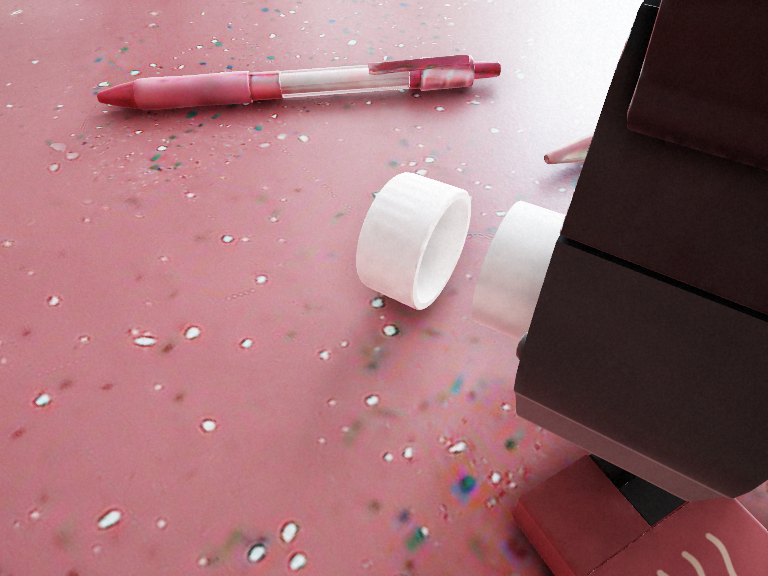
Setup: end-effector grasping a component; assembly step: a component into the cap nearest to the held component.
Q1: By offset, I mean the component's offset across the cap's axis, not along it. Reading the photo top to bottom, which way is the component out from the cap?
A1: Toward the top

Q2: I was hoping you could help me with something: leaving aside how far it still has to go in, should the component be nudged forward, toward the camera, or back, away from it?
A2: back

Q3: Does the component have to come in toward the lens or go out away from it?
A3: out
